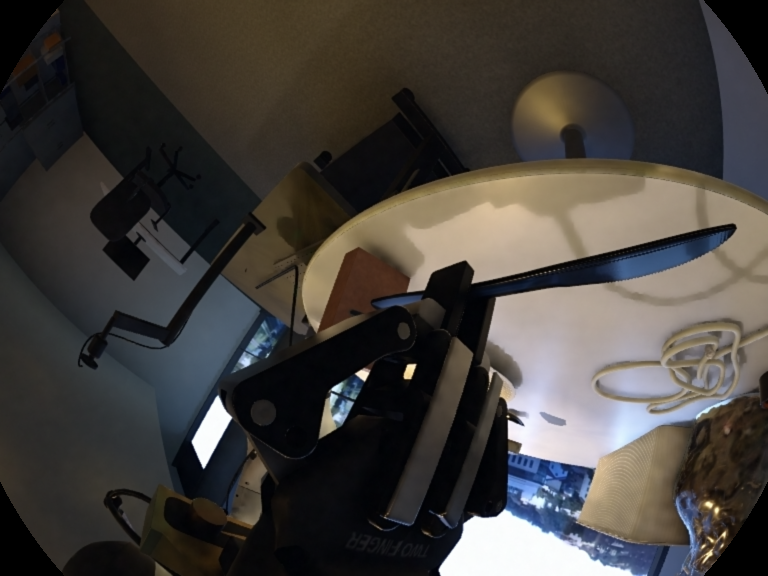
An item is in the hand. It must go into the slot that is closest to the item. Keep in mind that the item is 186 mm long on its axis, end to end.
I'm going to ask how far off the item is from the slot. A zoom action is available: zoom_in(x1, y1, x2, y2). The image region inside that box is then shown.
zoom_in(280, 240, 400, 360)
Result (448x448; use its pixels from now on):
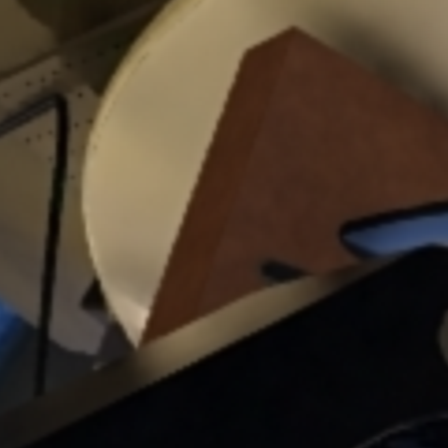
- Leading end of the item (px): (361, 254)
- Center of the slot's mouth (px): (310, 292)
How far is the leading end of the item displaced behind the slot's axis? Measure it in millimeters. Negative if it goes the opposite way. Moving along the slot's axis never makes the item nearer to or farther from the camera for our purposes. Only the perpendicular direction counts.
-2.8
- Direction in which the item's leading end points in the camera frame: [-0.59, 0.15, 0.79]
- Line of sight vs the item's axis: 35°
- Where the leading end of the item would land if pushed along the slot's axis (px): (294, 265)
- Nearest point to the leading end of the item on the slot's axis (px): (379, 283)
